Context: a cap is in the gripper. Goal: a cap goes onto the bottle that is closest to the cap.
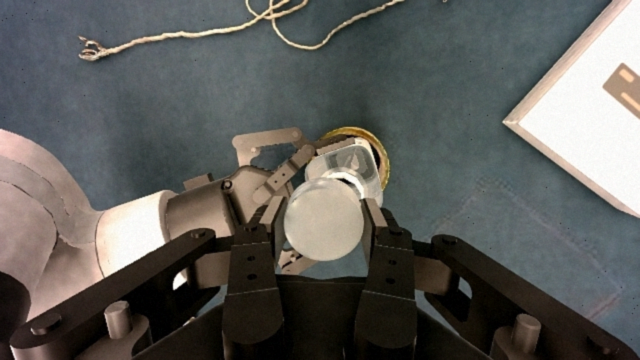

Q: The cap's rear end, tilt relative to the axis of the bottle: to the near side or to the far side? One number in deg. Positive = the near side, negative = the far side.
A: -2
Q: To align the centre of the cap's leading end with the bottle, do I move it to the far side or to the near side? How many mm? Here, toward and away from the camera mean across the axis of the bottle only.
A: Far side, 3 mm
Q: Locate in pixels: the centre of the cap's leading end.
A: (324, 212)
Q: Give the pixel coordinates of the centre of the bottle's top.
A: (338, 200)
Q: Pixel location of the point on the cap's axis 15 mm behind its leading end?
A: (323, 223)
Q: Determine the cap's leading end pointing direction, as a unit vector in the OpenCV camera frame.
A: [0.03, -0.28, 0.96]
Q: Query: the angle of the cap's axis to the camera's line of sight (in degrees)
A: 23°
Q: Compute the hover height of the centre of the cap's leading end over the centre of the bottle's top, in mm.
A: 41 mm
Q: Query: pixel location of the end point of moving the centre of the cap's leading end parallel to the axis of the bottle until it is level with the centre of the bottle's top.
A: (332, 194)
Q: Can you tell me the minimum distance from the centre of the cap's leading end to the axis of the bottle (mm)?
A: 6 mm
